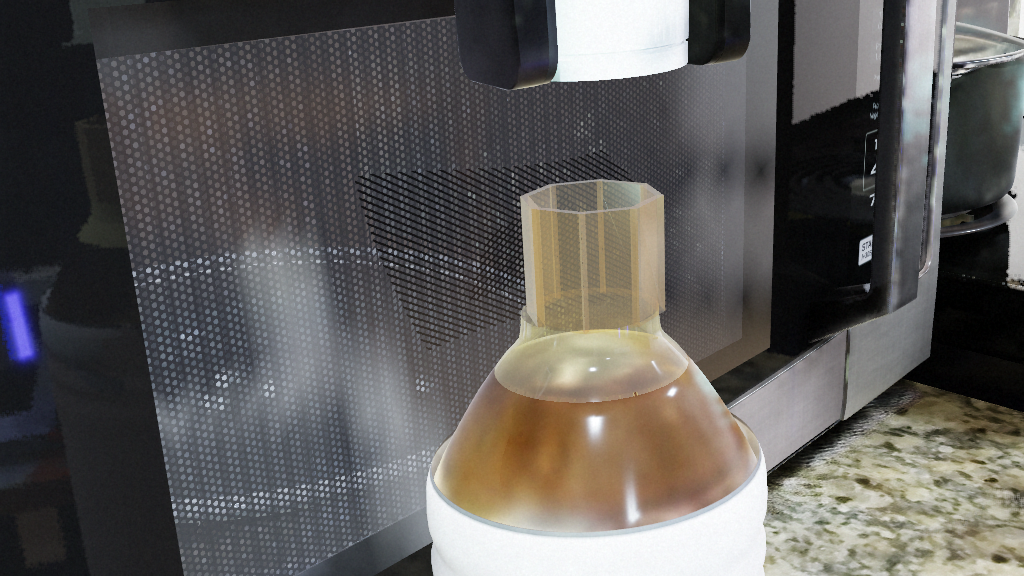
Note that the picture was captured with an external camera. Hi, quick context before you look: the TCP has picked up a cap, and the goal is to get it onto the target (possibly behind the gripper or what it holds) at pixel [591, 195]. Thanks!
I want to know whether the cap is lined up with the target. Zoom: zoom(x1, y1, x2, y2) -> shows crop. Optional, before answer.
zoom(410, 0, 740, 330)
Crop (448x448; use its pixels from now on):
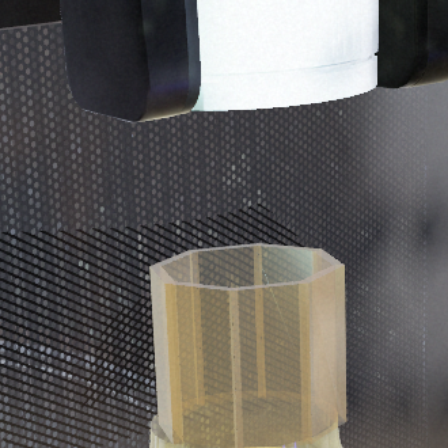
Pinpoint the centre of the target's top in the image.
(246, 265)
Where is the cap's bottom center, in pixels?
(251, 91)
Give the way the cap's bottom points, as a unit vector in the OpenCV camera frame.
[0.07, 0.94, 0.33]
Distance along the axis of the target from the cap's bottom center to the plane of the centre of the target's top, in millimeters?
22.6 mm
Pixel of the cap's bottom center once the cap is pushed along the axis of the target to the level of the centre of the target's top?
(257, 270)
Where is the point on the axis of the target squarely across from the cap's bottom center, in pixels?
(239, 89)
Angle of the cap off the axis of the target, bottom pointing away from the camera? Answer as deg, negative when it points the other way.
1
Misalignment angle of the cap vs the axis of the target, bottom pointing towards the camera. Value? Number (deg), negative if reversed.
-1
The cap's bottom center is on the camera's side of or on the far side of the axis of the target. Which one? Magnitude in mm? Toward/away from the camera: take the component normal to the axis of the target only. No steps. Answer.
3.0 mm to the camera's side
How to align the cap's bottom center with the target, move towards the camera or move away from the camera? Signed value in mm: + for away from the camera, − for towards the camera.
3.0
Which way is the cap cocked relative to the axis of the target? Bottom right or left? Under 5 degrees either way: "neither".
neither
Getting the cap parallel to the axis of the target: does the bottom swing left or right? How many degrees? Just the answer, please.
0 degrees
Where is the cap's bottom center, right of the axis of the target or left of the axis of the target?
Right
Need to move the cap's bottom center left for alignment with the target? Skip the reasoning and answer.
Yes
